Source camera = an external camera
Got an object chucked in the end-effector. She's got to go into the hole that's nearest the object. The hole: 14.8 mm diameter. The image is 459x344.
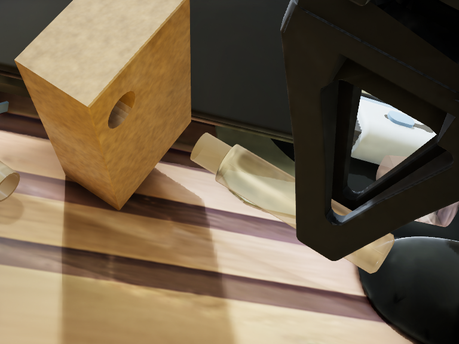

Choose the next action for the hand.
Shift the object 4 mm down in the image and 1 mm away from the camera. Then guide it straight in.
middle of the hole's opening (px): [121, 110]
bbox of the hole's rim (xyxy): [107, 91, 135, 128]
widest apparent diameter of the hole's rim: 43 px
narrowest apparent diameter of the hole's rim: 16 px
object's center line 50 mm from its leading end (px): [331, 225]
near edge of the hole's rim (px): [114, 105]
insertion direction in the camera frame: [-0.83, -0.52, 0.19]
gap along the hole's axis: 30 mm
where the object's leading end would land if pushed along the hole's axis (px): [126, 100]
